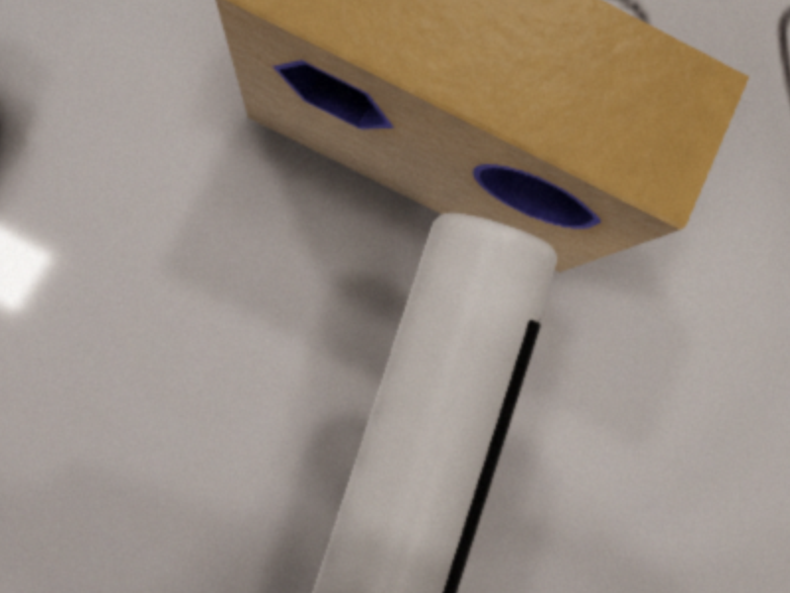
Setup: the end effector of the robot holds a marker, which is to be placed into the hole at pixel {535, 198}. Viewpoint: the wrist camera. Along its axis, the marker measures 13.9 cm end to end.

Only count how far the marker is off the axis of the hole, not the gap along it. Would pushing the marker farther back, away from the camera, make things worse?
No

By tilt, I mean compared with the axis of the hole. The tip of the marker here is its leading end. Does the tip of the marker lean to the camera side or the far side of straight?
It leans to the camera side, by 5.9°.

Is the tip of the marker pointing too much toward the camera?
Yes

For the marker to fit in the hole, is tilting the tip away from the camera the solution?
Yes

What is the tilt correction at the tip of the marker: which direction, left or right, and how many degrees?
Right, 7.0°

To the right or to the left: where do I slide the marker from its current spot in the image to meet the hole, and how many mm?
To the right, 3.0 mm

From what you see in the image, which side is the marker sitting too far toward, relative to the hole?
The left
